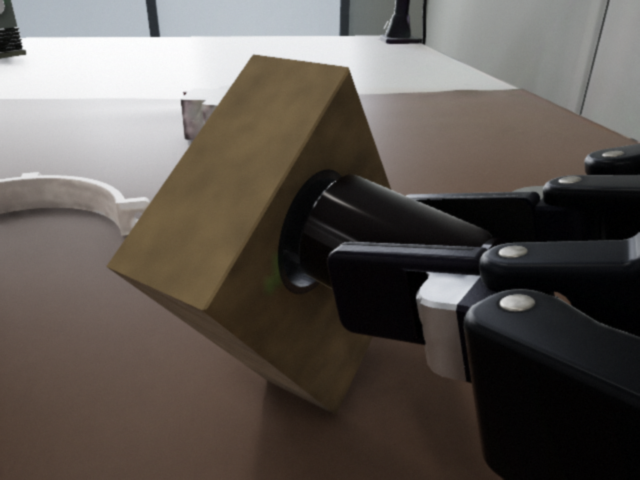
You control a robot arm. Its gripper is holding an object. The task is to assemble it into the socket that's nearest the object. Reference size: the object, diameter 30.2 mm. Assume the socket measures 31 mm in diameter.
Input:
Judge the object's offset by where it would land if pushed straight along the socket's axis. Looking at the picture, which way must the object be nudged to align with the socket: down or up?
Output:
Down
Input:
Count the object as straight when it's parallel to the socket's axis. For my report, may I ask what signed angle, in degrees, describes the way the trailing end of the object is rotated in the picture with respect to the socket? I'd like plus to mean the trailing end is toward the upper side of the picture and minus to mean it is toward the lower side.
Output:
-8°
